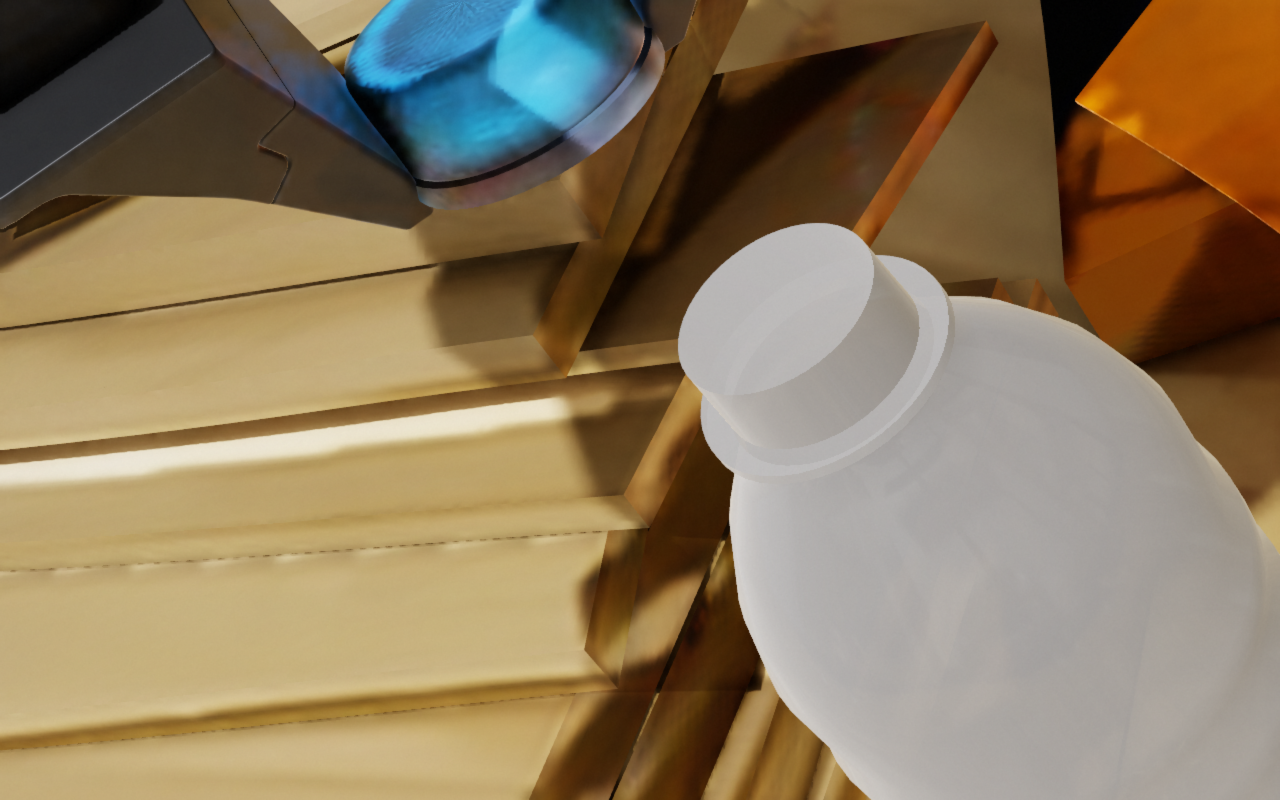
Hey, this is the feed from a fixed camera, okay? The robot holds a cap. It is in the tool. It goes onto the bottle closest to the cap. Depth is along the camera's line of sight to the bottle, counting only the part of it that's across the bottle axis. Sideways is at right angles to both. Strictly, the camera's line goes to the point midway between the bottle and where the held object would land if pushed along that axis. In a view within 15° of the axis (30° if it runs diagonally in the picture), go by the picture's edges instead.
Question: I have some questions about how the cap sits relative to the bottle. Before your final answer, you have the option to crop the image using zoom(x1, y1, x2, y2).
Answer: zoom(60, 0, 830, 770)
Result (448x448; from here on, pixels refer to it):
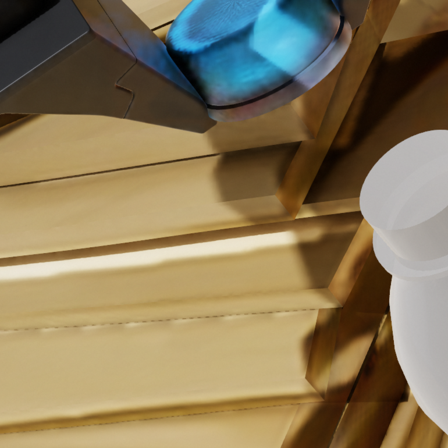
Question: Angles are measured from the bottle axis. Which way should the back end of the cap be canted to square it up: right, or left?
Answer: It should be canted left.
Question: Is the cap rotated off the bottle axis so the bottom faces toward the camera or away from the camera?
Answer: Toward
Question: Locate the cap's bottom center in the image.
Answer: [277, 68]
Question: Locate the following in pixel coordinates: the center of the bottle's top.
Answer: [415, 178]
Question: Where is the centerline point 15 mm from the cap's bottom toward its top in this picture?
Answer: [237, 5]
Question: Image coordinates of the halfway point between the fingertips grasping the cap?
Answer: [266, 71]
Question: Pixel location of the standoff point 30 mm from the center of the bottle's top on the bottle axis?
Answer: [342, 80]
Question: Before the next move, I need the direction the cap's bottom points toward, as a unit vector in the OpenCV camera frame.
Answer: [0.47, 0.73, 0.50]
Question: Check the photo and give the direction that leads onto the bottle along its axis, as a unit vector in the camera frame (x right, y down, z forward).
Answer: [0.50, 0.60, 0.62]
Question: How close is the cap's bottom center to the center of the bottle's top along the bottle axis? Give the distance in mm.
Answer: 38.9 mm
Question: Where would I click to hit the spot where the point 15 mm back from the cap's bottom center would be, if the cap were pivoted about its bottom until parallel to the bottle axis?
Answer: [234, 13]
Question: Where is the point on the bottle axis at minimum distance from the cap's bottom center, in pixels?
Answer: [318, 49]
